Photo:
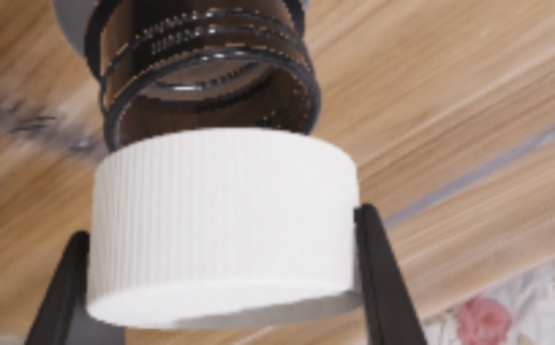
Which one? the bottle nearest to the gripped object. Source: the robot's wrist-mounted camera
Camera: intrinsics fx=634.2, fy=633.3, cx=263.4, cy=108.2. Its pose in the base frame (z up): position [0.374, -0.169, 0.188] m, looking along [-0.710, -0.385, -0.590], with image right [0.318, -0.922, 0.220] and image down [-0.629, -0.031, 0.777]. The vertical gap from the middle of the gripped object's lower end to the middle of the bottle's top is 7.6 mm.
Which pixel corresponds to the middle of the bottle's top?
[217, 129]
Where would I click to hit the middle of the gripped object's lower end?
[226, 180]
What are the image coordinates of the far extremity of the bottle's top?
[229, 184]
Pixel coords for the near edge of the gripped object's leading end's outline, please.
[209, 127]
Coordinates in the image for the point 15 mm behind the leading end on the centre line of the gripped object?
[229, 285]
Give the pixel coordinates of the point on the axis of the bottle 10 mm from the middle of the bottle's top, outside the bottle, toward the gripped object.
[229, 186]
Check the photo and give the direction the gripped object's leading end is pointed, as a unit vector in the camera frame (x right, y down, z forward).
[-0.05, -0.90, 0.44]
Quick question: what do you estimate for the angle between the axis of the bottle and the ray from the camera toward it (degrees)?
55°
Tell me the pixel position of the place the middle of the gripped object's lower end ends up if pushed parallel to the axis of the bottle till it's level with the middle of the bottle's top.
[217, 138]
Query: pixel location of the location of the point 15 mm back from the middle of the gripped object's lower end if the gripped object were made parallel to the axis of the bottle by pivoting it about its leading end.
[248, 276]
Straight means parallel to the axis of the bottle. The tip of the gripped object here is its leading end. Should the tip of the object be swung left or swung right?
It should be swung left.
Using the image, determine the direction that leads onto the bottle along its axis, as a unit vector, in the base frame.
[0.00, 0.00, -1.00]
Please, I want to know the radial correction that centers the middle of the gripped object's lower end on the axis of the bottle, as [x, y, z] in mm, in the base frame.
[2.1, 0.6, 0.0]
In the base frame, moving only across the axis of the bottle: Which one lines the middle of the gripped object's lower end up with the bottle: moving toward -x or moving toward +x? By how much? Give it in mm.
+x, 2 mm
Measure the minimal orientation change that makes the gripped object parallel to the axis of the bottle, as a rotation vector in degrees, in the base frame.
[6, 14, 0]
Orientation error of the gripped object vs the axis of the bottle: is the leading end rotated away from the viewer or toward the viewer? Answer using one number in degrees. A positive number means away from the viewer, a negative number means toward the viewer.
-11
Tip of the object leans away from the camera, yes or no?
No
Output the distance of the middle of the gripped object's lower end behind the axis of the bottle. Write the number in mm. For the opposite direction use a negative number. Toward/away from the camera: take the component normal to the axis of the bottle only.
+2
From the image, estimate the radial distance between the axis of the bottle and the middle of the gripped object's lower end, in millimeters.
2 mm
